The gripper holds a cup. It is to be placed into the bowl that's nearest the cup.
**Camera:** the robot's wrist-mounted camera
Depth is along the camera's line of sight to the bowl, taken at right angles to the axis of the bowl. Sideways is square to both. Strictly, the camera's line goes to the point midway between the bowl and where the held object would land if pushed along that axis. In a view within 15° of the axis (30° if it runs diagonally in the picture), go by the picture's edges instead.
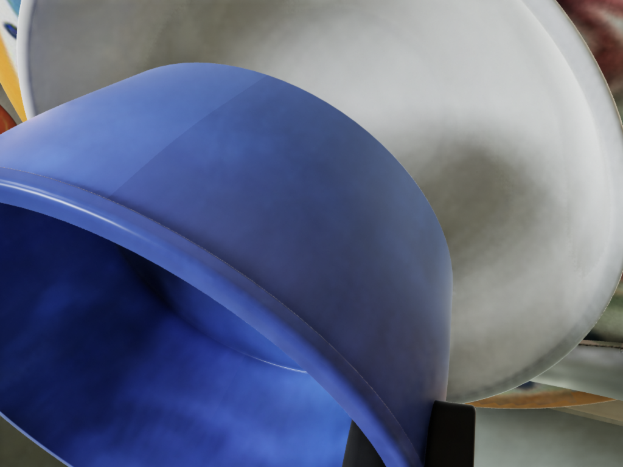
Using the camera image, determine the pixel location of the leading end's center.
(258, 243)

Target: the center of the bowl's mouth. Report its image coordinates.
(283, 206)

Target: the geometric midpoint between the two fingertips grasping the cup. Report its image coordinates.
(416, 430)

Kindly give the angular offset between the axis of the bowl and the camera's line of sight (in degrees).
47 degrees

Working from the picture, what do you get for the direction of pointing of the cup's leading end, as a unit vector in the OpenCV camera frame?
[0.38, -0.64, 0.66]

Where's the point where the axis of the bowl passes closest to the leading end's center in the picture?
(274, 219)

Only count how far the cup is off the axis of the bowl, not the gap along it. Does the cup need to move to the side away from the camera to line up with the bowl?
No

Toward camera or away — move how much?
10.4 mm toward the camera.

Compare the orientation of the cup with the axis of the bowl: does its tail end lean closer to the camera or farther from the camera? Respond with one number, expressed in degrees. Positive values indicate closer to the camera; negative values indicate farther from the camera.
-1

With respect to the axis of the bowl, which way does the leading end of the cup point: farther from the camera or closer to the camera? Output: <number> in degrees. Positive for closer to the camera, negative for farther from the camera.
1
